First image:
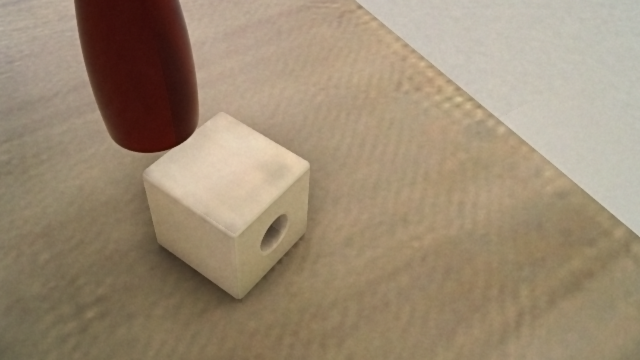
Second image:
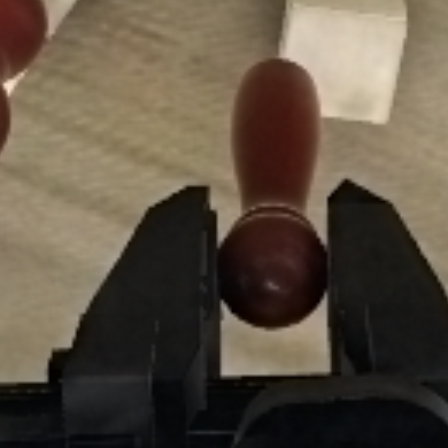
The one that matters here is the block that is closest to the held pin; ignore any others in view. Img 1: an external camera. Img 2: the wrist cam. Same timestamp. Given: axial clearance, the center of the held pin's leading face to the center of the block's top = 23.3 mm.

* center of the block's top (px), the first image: [227, 166]
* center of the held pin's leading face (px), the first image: [154, 123]
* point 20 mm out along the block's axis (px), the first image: [224, 103]
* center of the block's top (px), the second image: [340, 67]
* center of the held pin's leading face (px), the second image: [276, 93]
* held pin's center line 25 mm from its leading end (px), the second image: [275, 151]
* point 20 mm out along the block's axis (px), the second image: [345, 110]
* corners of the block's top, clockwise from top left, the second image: [291, 6], [409, 20], [388, 126], [274, 112]
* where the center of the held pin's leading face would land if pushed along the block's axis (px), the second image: [277, 45]
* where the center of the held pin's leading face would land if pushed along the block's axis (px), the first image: [166, 198]

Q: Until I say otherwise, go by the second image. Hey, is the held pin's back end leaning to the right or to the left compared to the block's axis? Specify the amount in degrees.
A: 0.1° left

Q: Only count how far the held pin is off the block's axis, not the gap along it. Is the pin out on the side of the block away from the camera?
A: No

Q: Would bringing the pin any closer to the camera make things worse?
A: Yes

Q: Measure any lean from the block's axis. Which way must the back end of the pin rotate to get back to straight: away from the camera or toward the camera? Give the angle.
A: Away from the camera, 3.3°

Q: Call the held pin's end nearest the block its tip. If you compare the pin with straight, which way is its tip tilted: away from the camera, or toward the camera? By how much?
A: Away from the camera, 3.3 degrees

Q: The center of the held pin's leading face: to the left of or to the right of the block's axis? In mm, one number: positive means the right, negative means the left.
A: -15.1

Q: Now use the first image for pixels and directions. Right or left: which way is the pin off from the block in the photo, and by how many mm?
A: Left, 14.5 mm

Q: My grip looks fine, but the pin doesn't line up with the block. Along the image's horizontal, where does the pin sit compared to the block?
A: To the left of it.
